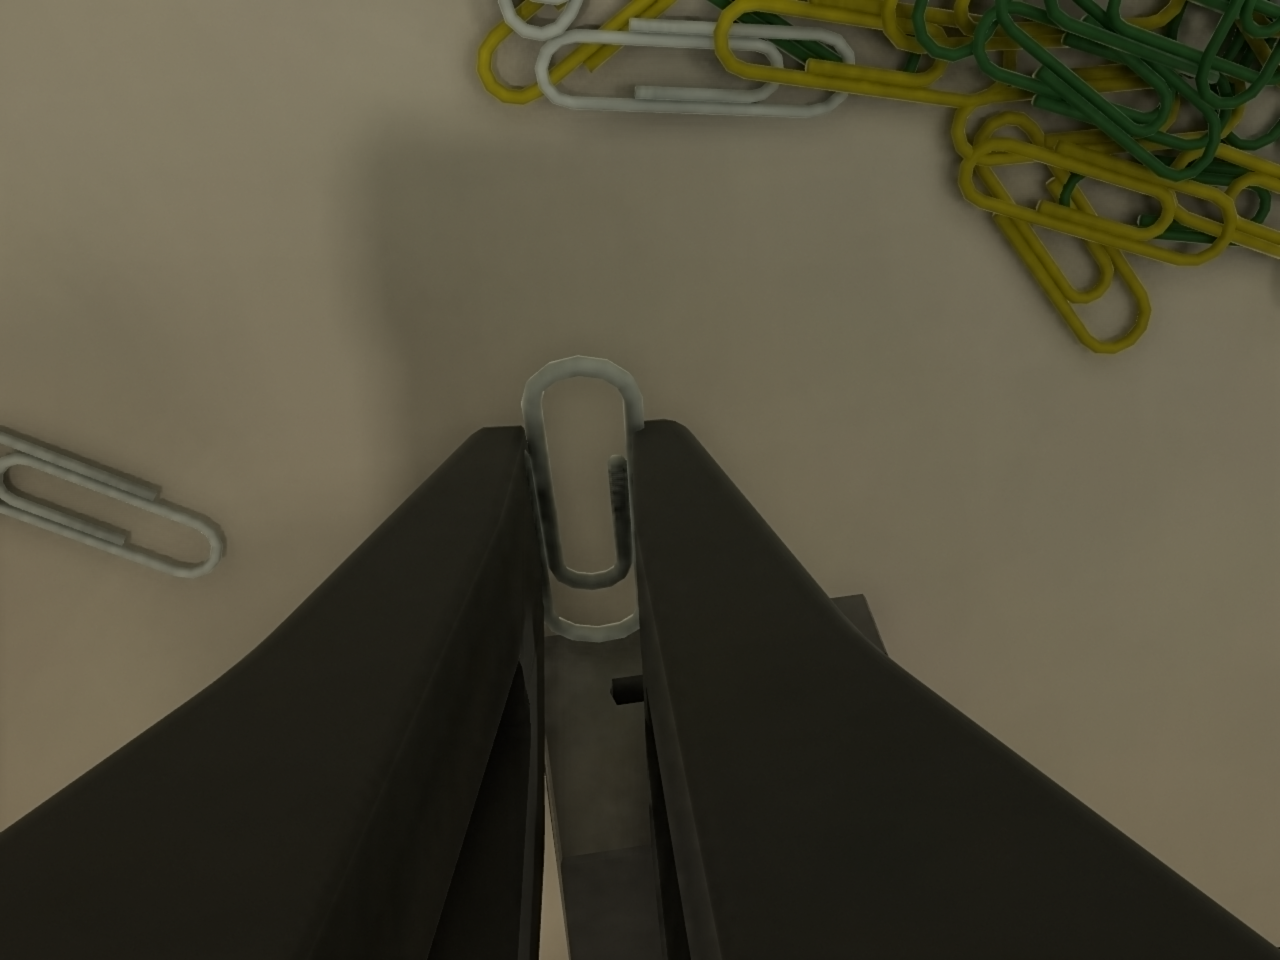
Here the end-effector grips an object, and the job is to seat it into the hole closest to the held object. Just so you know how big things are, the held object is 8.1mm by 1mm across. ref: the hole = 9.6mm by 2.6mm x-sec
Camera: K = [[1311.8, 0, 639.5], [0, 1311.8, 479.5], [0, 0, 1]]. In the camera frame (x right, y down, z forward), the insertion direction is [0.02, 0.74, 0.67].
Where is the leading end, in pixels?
(598, 638)

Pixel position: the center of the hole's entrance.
(672, 683)

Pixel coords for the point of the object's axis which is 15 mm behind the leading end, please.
(584, 514)

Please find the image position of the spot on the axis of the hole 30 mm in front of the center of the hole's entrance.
(671, 367)

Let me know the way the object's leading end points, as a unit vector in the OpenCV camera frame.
[0.04, 0.62, 0.79]

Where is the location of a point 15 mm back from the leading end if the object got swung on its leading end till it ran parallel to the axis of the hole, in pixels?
(589, 485)

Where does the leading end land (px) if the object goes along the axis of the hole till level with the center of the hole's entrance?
(602, 691)

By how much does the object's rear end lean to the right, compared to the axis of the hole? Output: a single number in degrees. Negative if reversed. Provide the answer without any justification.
-1

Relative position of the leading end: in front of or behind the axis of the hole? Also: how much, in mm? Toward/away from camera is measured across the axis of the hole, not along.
In front, 0.5 mm

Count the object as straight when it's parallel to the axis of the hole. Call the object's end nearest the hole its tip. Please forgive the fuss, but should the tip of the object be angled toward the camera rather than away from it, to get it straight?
Yes

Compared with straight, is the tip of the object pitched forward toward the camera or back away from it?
The tip is pitched back away from the camera.

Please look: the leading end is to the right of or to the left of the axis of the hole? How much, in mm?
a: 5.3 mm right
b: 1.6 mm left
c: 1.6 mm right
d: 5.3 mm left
d

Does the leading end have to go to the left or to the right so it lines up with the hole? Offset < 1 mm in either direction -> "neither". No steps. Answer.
Right

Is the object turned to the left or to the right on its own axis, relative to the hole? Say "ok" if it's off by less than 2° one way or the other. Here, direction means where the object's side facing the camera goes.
Left
